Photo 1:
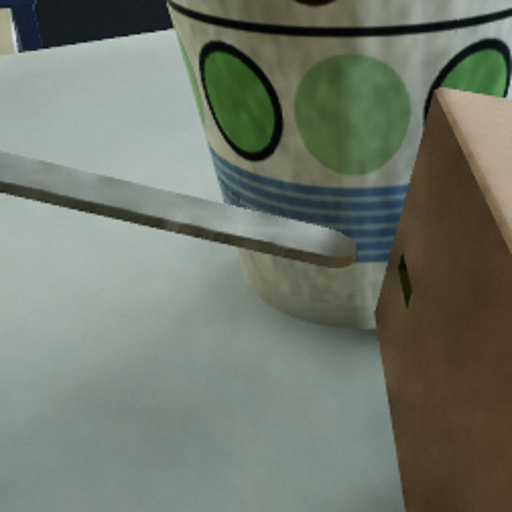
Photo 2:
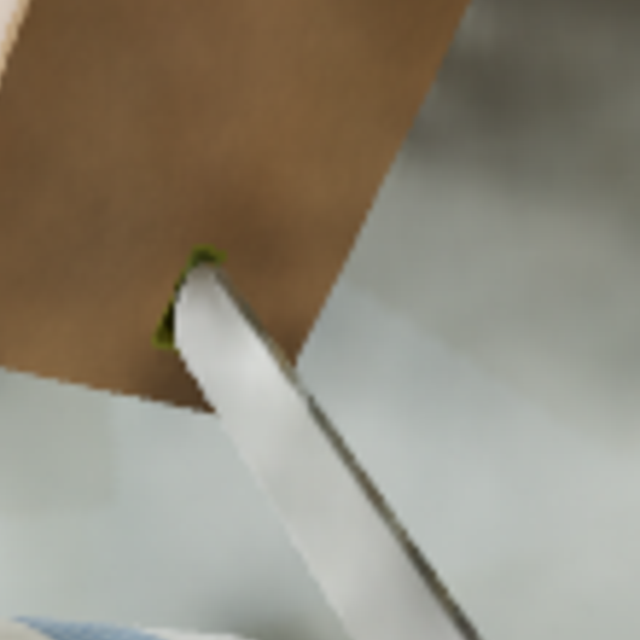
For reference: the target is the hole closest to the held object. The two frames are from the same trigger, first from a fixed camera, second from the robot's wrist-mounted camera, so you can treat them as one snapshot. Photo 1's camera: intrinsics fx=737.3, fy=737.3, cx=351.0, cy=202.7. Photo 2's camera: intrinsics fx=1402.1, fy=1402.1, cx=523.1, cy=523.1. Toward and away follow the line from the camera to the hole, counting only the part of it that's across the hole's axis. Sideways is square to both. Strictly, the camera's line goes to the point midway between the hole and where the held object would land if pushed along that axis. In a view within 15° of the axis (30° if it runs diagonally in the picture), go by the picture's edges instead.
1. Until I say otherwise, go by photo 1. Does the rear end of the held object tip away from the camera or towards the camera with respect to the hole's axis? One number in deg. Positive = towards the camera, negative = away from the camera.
-1
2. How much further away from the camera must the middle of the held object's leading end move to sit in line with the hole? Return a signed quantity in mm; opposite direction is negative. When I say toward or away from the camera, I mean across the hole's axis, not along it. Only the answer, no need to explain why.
4.5
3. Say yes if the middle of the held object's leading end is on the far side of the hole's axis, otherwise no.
No
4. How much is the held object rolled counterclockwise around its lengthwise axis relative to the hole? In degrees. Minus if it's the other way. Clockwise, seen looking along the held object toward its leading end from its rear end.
5
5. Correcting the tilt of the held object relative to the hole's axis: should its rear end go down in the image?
Yes
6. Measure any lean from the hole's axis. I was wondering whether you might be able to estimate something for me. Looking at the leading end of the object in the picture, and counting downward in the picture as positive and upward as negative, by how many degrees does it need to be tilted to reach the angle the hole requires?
-6°
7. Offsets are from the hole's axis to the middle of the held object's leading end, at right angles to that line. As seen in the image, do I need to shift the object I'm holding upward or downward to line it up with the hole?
downward
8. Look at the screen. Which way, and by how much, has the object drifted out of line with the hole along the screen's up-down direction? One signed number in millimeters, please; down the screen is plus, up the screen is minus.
-2.0 mm
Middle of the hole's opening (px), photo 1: (404, 279)
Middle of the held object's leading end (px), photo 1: (355, 253)
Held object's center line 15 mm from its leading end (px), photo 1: (205, 218)
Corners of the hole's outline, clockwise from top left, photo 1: (402, 251), (412, 291), (406, 310), (397, 268)
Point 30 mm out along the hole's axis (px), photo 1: (113, 242)
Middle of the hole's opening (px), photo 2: (188, 298)
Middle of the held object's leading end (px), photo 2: (188, 290)
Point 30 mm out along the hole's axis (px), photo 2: (388, 519)
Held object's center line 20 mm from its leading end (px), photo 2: (294, 453)
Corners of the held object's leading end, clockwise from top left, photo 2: (193, 252), (211, 256), (183, 326), (166, 323)
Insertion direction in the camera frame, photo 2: [-0.55, -0.54, 0.64]
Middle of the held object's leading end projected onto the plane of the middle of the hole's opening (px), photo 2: (152, 251)
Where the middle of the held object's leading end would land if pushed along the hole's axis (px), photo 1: (417, 261)
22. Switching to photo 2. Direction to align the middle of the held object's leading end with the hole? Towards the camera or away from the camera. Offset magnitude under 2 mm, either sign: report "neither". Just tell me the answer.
Away
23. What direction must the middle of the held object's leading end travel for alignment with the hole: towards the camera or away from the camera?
Away
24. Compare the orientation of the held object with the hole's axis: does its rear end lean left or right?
Left
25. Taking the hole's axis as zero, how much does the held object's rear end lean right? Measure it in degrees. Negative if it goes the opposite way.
-5
